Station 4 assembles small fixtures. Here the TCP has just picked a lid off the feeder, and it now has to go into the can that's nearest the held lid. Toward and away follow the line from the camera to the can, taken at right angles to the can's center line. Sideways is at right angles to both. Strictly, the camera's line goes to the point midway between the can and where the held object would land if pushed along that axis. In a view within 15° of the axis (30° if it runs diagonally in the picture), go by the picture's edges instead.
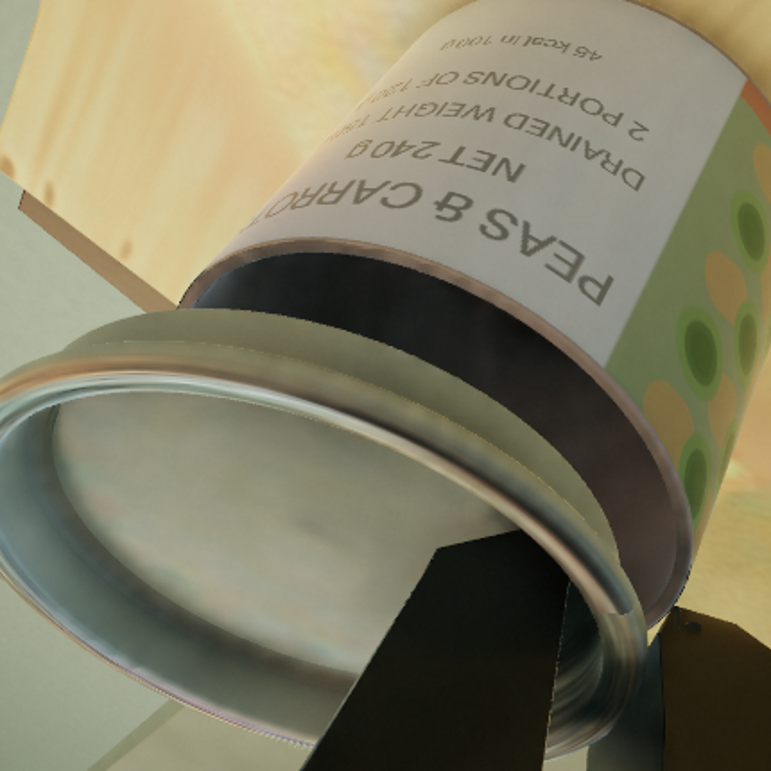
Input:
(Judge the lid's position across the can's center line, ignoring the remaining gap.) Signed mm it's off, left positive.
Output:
5.4 mm

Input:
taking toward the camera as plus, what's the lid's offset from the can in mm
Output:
+7.1 mm

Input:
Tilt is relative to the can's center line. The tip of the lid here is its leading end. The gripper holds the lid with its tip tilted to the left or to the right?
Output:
The tip is tilted to the left.
